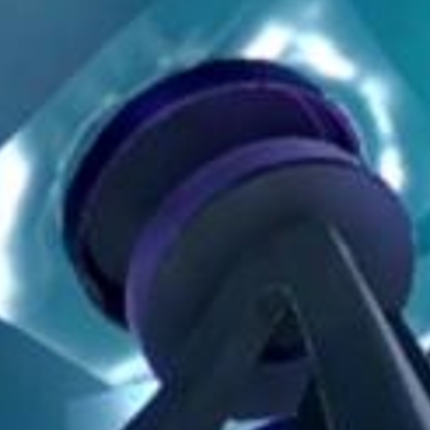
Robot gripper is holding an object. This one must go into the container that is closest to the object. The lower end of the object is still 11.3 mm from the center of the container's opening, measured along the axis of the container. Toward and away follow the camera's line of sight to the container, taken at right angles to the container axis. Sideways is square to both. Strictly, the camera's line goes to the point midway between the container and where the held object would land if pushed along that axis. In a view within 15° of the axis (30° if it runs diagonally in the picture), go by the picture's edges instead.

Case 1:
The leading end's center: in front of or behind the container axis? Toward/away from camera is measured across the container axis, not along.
behind

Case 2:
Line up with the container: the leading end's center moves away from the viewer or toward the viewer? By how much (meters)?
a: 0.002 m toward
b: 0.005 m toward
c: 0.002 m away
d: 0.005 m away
b

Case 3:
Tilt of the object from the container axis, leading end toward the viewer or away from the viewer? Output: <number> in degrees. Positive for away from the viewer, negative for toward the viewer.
9.5

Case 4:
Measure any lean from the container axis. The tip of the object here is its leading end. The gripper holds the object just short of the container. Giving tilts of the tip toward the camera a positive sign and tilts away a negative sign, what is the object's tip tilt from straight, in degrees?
-9.5°
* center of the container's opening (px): (228, 221)
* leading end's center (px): (262, 270)
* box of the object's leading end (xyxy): [124, 137, 384, 388]
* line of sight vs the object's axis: 38.4°
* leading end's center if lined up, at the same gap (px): (253, 255)
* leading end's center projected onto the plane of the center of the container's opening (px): (237, 236)
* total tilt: 9.9°
